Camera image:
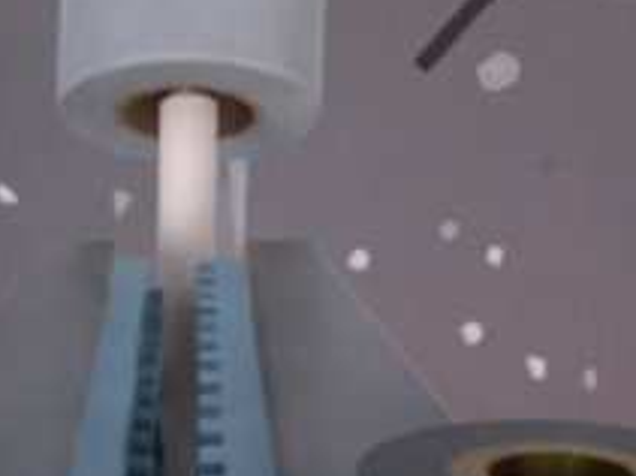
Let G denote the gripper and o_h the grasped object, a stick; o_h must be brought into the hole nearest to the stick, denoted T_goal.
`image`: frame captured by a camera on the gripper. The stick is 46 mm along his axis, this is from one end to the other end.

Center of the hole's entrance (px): [188, 115]
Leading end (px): [188, 98]
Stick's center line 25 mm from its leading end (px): [182, 442]
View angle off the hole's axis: 68°
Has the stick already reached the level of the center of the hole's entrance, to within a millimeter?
Yes
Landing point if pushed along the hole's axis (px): [189, 96]
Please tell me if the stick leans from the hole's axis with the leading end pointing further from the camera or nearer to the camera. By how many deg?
Nearer, 2°
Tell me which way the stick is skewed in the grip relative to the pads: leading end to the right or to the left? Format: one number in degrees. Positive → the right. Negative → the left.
1
